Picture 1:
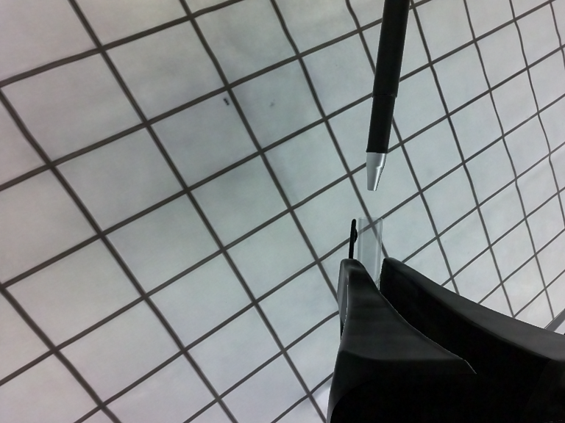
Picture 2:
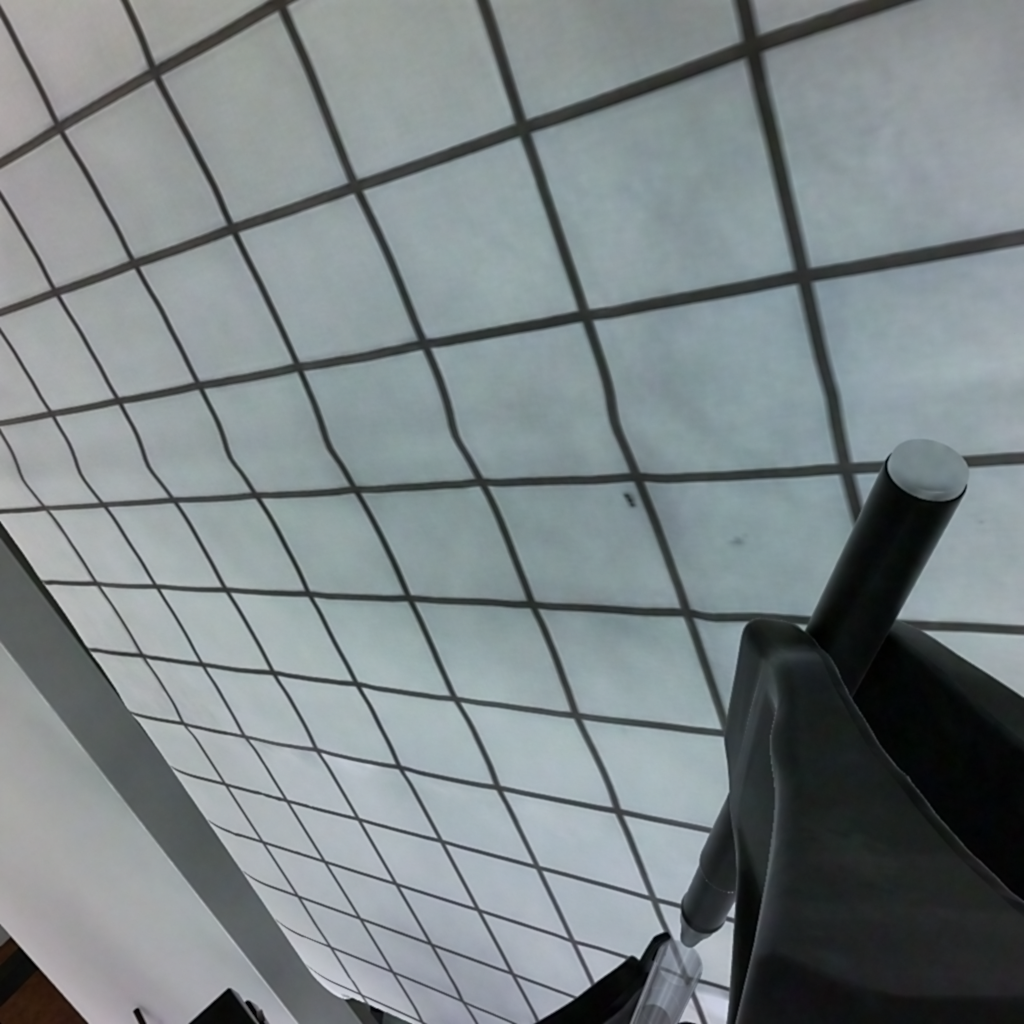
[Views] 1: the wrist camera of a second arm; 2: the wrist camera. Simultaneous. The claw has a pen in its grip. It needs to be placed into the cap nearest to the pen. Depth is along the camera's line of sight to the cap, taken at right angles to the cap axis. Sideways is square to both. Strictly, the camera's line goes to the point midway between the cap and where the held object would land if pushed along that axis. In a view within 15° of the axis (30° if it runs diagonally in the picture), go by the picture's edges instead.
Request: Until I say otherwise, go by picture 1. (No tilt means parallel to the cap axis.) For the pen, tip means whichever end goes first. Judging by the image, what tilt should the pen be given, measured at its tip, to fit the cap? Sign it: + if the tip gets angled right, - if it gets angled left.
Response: 5°

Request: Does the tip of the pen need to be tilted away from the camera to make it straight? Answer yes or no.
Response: no

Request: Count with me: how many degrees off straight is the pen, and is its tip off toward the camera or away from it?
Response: 4 degrees, away from the camera.

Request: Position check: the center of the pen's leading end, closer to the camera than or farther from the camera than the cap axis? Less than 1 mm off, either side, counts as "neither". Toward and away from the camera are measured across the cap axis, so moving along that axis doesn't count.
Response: neither
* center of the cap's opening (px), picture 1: (370, 218)
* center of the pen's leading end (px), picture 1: (371, 190)
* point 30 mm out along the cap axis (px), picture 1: (373, 145)
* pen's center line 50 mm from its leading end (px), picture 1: (389, 60)
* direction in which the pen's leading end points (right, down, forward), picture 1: [-0.07, 0.98, 0.19]
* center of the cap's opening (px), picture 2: (679, 963)
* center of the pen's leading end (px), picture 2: (688, 939)
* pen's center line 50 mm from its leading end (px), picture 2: (742, 832)
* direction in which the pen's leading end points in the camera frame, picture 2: [-0.04, 0.68, 0.73]
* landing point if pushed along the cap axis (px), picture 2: (678, 963)
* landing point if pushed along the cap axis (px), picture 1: (370, 218)
